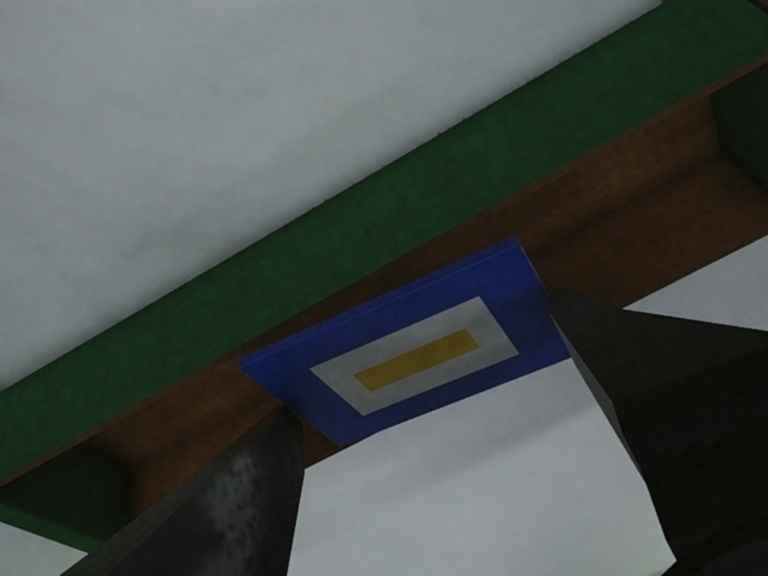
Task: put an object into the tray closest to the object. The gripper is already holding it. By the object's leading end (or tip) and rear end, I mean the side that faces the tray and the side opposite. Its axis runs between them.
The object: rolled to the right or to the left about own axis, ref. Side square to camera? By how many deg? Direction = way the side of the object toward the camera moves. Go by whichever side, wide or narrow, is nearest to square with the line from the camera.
20.4° left
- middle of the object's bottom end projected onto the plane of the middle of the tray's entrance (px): (405, 327)
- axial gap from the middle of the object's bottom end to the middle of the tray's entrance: 8 mm
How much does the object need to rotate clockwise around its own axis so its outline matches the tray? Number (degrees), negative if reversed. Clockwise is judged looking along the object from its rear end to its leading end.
1.1
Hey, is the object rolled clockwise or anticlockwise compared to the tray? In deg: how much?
1.1° anticlockwise
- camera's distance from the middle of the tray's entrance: 18.6 cm
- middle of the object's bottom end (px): (414, 351)
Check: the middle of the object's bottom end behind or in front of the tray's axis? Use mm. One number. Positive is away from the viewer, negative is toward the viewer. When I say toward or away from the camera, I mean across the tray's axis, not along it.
-9
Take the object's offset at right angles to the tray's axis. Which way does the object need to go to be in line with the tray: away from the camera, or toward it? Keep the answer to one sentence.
It needs to go away from the camera.
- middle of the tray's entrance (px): (385, 357)
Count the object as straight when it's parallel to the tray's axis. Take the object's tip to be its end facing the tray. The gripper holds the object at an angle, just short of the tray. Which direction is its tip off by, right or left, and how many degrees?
Right, 7.4 degrees
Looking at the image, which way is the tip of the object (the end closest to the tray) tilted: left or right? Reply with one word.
right
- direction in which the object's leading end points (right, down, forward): [-0.11, -0.74, 0.67]
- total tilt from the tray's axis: 7.4°
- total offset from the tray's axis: 12 mm
